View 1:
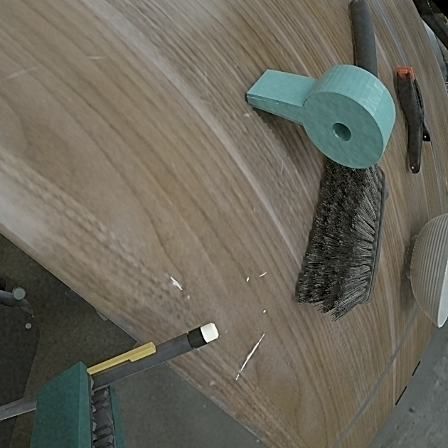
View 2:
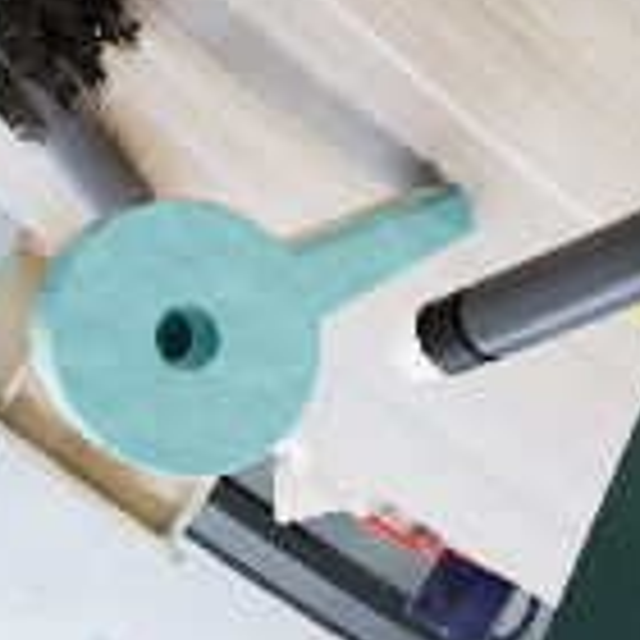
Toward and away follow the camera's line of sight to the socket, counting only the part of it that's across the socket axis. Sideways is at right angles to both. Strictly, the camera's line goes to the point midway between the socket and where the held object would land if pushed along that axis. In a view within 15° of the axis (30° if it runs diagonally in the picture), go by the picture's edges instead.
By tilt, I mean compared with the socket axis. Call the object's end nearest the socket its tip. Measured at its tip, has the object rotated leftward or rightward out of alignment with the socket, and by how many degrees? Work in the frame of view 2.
Leftward, 23°

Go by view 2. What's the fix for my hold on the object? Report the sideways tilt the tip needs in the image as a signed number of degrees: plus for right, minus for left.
23°

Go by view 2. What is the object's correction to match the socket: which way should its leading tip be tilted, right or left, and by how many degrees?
Right, 23 degrees

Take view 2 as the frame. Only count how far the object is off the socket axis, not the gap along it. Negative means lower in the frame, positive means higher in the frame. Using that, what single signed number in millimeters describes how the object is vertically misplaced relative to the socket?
+2 mm

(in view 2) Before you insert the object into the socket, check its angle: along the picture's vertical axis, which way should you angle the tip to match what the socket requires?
Up

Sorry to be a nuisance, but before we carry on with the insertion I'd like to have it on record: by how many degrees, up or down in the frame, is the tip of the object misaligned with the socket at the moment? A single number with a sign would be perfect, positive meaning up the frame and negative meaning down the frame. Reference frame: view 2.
-19°

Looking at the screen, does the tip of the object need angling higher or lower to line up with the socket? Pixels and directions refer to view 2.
Higher

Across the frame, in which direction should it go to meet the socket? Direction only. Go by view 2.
right

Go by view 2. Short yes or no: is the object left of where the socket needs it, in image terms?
Yes
